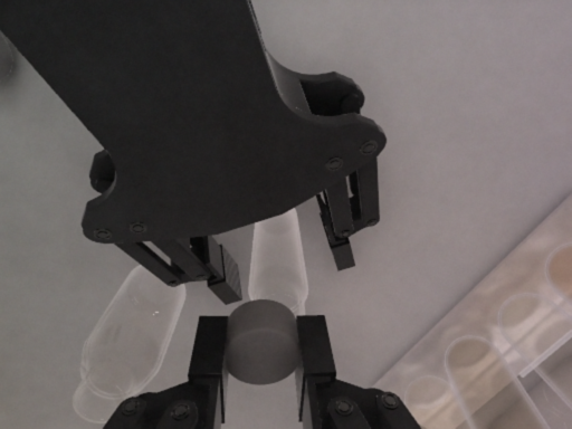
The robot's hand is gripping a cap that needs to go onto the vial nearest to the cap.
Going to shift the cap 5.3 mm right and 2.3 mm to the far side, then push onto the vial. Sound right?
No. Swing the cap's rear end 4° to the near side, pivoting on its leading end. Then make that move, and guide it straight on.
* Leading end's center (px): (261, 326)
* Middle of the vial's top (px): (279, 315)
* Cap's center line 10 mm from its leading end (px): (261, 352)
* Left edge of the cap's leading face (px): (225, 327)
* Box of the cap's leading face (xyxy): [226, 298, 296, 352]
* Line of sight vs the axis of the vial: 38°
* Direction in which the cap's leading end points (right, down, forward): [-0.05, -0.45, 0.89]
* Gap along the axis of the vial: 7.6 mm
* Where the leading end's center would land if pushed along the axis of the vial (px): (262, 309)
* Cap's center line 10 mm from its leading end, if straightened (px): (260, 351)
